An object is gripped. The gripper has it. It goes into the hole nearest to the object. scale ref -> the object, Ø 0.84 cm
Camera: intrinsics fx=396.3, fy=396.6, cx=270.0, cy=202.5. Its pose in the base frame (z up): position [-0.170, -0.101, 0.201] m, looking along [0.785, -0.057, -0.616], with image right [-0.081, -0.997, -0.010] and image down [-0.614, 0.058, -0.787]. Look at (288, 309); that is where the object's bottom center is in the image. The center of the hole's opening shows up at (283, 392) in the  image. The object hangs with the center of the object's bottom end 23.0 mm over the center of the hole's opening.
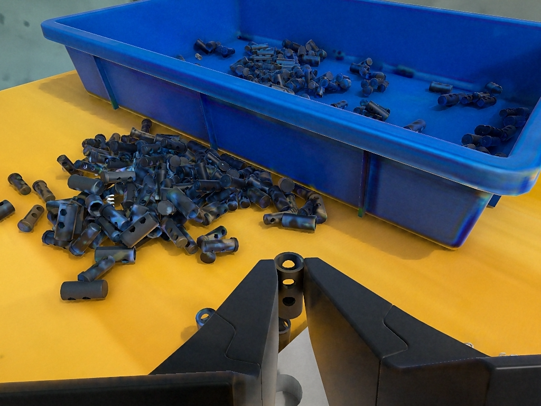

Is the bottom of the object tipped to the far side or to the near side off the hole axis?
Near side

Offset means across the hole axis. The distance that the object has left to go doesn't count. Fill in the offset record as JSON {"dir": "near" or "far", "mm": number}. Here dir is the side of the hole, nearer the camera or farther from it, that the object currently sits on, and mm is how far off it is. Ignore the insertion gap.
{"dir": "far", "mm": 13.0}

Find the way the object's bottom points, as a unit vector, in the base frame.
[-0.10, 0.01, -1.00]

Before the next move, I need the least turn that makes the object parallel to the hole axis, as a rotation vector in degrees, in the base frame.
[-1, -5, 0]

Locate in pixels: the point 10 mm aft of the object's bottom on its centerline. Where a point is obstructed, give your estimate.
(288, 283)

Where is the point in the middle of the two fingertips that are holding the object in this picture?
(285, 277)

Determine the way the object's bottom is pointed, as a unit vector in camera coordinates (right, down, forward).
[0.01, 0.84, 0.54]

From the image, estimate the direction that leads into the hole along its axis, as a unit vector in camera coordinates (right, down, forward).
[0.01, 0.79, 0.62]

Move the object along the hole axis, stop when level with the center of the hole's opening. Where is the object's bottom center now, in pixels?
(286, 352)
